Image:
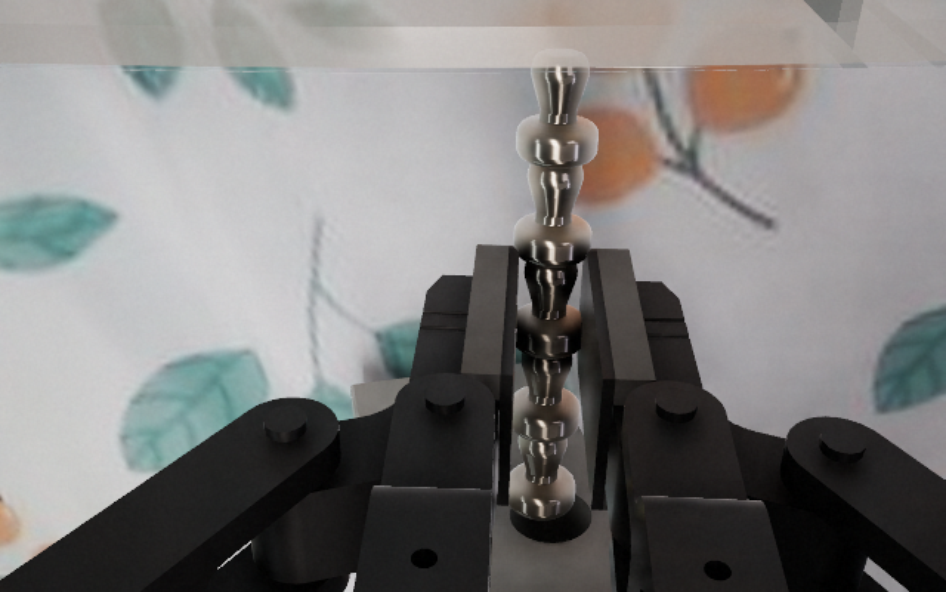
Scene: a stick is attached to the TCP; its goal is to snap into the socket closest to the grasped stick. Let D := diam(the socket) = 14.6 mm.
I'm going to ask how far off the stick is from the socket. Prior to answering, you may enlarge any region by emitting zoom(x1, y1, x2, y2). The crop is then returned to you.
zoom(310, 252, 650, 592)
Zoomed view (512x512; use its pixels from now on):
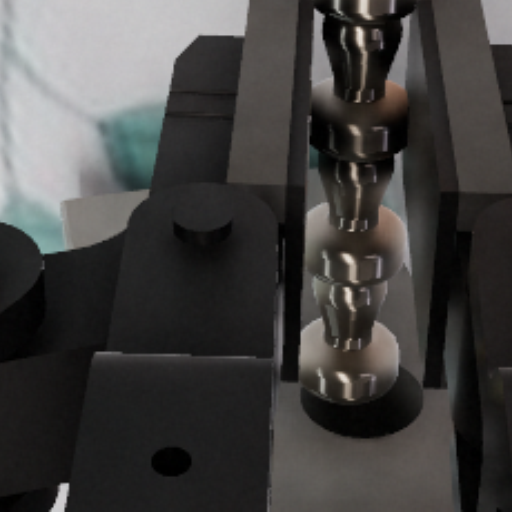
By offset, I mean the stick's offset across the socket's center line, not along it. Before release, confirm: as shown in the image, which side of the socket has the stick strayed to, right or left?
Left
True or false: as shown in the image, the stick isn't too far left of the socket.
False
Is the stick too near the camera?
Yes
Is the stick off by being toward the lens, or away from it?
Toward the lens, 1.6 mm.
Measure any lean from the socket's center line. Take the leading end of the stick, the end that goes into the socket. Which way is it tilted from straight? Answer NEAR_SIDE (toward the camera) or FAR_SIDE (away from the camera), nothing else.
NEAR_SIDE
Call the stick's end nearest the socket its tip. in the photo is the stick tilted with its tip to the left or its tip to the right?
left
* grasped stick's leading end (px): (345, 378)
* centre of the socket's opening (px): (361, 395)
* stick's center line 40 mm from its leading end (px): (360, 68)
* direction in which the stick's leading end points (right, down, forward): [-0.01, 0.90, 0.44]
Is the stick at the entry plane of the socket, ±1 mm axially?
no
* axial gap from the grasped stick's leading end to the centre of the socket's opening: 3.9 mm
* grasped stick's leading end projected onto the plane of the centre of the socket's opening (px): (345, 404)
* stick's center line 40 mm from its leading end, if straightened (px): (349, 78)
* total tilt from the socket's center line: 3°
